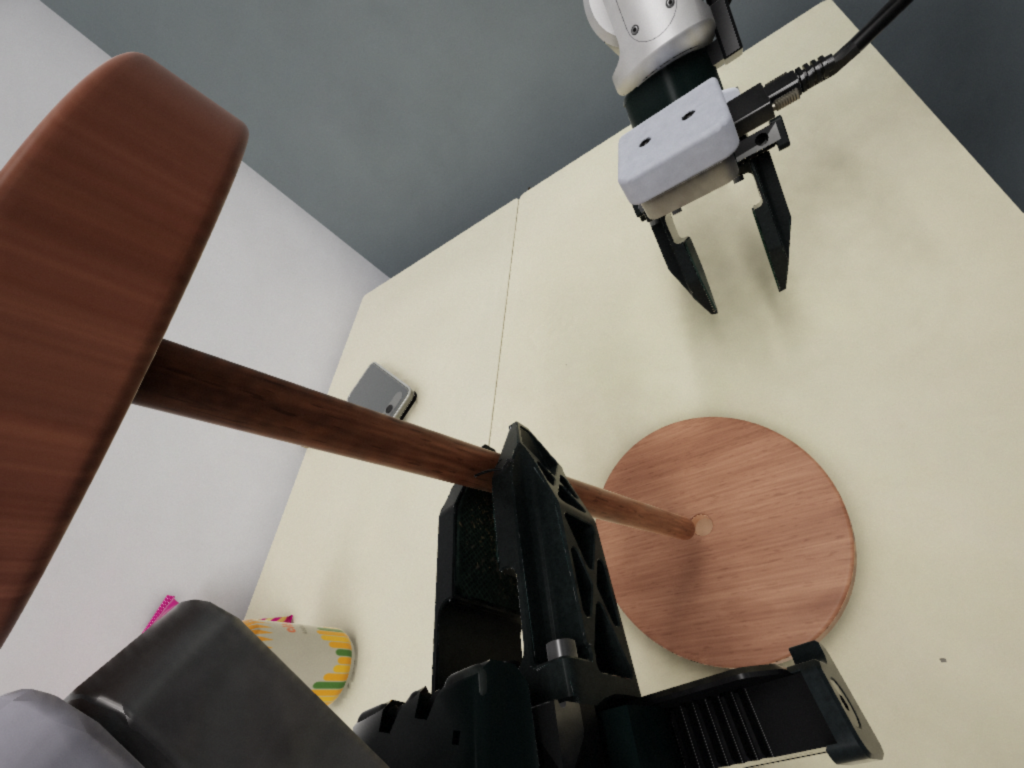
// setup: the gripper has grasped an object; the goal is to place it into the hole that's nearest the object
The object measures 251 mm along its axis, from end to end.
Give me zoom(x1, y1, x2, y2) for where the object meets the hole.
zoom(640, 490, 740, 590)
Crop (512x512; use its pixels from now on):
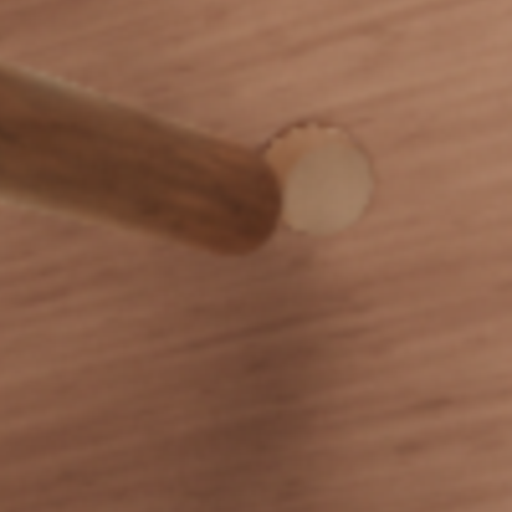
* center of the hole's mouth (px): (313, 177)
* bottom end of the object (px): (226, 197)
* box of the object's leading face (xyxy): [170, 138, 284, 257]
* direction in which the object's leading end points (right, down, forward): [0.66, 0.34, 0.67]
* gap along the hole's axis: 36 mm
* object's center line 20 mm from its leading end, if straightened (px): (157, 147)
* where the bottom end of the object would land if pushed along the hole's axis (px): (332, 273)

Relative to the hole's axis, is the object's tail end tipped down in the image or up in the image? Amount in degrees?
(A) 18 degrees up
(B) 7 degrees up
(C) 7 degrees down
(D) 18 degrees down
C

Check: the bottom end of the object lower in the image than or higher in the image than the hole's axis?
lower

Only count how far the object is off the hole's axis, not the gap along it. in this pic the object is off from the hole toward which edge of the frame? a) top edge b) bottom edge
b
